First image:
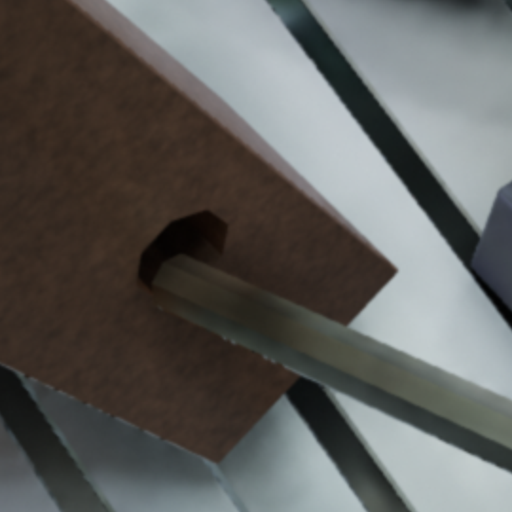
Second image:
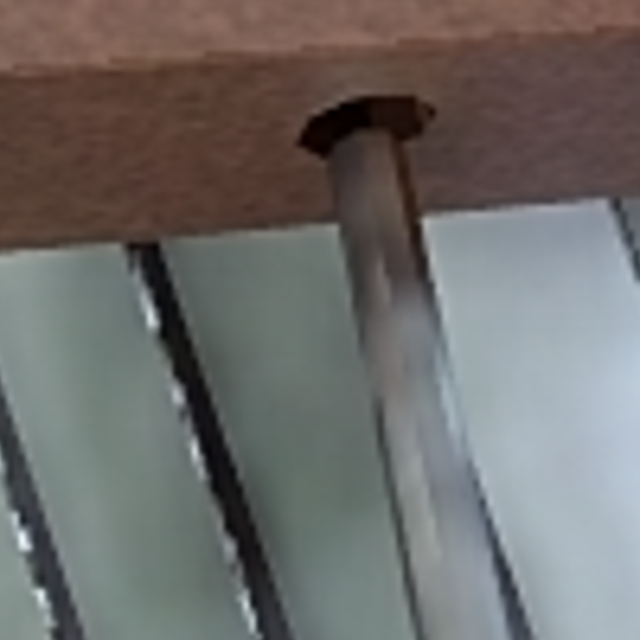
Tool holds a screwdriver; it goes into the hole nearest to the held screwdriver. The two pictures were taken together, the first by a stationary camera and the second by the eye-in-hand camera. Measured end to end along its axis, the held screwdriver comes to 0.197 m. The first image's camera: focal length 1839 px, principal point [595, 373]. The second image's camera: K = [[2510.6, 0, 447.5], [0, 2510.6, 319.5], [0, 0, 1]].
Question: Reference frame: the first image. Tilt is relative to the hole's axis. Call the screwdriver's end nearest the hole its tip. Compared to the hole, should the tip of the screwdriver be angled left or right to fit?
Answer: Right.
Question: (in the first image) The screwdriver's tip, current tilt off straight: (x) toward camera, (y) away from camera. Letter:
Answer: y
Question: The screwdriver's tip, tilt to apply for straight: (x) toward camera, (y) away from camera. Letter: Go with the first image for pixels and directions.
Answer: x
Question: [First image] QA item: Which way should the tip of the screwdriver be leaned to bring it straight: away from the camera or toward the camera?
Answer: The tip should be leaned 9° toward the camera.
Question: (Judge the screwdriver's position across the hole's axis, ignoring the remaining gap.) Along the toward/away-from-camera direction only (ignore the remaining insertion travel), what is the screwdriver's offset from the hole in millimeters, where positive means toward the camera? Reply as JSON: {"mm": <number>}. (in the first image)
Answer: {"mm": -0.6}
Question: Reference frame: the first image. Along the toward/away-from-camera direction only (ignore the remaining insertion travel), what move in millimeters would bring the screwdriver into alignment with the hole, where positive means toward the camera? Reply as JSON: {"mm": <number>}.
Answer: {"mm": 0.6}
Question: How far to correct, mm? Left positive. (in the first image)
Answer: -2.4 mm
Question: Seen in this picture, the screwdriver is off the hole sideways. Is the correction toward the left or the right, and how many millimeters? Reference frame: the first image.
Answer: Toward the right, 2.4 mm
